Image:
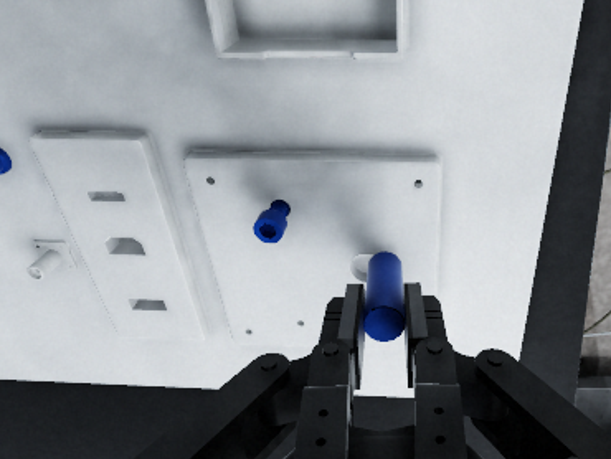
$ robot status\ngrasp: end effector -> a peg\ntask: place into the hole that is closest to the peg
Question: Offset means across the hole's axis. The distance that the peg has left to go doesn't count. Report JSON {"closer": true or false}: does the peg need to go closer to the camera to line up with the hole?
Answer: {"closer": false}
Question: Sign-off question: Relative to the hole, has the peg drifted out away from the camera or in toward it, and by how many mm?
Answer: In toward the camera, 5.4 mm
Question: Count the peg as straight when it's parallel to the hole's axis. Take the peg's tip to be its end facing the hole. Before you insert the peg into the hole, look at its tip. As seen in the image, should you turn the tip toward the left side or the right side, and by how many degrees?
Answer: The right side, 3.0 degrees
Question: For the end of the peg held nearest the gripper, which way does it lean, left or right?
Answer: right
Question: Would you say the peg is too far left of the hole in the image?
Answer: No
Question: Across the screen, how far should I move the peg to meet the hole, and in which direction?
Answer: 7.8 mm to the left
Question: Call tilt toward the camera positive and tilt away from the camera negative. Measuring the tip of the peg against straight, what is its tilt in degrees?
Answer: -10.7°
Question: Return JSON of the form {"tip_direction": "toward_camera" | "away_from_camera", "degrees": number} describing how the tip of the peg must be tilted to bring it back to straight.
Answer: {"tip_direction": "toward_camera", "degrees": 10.7}
